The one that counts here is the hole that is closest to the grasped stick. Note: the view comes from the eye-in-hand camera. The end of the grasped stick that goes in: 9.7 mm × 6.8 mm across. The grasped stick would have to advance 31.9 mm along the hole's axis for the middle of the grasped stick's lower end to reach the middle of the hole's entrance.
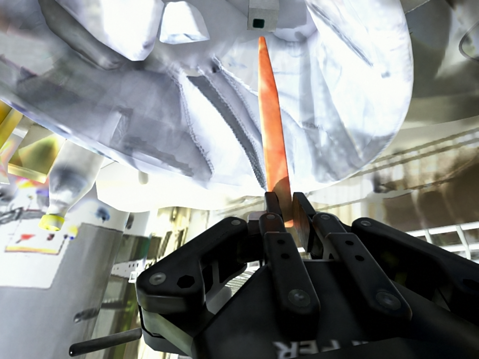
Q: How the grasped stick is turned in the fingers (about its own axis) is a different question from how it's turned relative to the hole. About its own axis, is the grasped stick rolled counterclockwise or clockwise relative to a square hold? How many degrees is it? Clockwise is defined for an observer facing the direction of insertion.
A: Hard to tell from this view: probably between 28 degrees clockwise and 0 degrees. A closer look or another angle would help.
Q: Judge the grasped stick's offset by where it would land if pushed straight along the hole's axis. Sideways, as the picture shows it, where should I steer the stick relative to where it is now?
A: Further left
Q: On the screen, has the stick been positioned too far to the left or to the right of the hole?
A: It has been positioned too far to the right.
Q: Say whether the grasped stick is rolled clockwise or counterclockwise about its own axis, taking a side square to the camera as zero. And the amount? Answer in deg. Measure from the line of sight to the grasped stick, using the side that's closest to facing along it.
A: Unclear from this view: probably between 39 degrees clockwise and 11 degrees clockwise. I'd look again from closer, or from another side.
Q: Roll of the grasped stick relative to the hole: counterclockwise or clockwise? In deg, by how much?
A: Unclear from this view: probably between 5 degrees clockwise and 23 degrees counterclockwise. I'd look again from closer, or from another side.
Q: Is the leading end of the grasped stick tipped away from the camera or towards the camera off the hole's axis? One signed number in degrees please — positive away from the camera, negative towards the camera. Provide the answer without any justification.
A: -4
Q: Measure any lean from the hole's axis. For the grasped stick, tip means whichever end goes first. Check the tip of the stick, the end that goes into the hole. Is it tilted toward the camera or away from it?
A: Toward the camera
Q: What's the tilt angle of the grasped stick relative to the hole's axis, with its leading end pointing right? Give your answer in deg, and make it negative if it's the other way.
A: -4
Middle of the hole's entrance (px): (258, 23)
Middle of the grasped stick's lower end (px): (261, 38)
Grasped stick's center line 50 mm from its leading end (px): (265, 70)
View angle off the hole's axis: 27 degrees
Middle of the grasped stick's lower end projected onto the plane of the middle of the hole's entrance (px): (261, 23)
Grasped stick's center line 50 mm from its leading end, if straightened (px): (261, 67)
